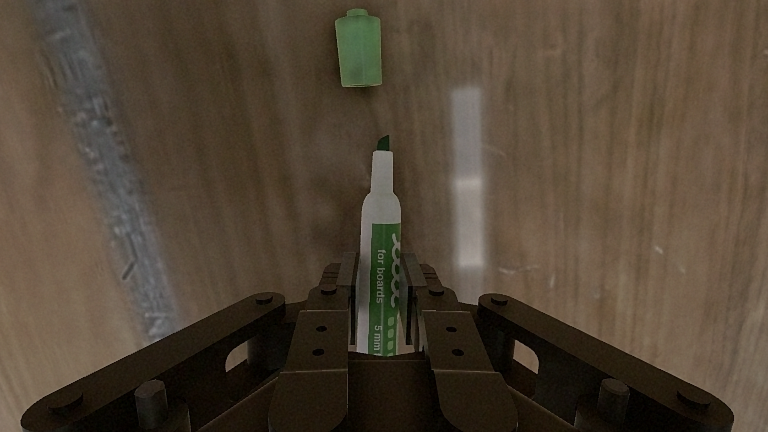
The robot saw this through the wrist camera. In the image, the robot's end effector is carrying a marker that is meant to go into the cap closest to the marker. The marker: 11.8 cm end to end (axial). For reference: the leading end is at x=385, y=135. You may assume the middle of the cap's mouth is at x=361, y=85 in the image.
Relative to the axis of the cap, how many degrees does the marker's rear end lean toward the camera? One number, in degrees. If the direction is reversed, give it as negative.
10

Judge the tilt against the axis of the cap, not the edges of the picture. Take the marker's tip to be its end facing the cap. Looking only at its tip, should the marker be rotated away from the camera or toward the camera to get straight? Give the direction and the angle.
Toward the camera, 10°

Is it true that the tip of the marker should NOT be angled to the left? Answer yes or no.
no

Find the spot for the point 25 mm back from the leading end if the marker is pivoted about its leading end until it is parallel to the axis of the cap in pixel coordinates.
x=388, y=195

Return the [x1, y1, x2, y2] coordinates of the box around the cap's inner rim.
[349, 84, 373, 86]

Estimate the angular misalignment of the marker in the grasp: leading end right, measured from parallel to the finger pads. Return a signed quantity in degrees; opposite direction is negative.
1

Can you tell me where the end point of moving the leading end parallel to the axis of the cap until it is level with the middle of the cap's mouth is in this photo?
x=382, y=83

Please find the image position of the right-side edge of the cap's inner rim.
x=374, y=84

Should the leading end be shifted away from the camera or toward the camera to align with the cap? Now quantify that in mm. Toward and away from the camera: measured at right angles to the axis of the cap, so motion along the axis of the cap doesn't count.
Can't tell exactly from this view: somewhere between 10.0 mm toward and 13.0 mm away. I'd look again from closer, or from another side.
